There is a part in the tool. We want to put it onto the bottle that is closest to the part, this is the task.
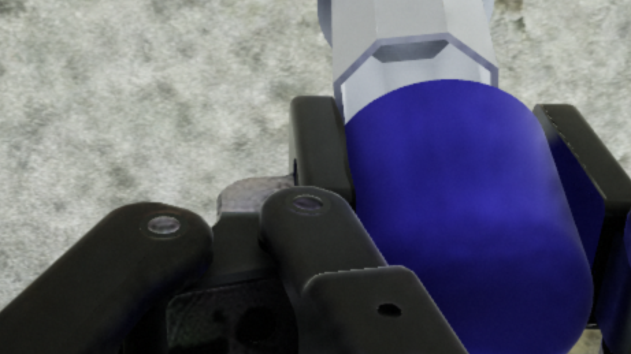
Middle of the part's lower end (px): (436, 168)
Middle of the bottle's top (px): (415, 103)
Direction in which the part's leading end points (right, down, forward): [0.02, -0.64, 0.77]

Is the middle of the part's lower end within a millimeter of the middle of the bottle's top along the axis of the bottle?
No
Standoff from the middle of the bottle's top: 15.4 mm
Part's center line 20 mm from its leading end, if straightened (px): (448, 254)
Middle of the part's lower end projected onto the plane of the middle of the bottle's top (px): (428, 113)

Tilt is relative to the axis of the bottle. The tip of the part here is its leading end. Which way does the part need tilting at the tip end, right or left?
Right

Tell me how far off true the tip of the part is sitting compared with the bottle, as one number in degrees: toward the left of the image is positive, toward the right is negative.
2°

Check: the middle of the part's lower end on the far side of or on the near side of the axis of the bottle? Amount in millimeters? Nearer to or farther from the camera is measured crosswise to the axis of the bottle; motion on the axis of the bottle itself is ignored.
2.5 mm to the far side
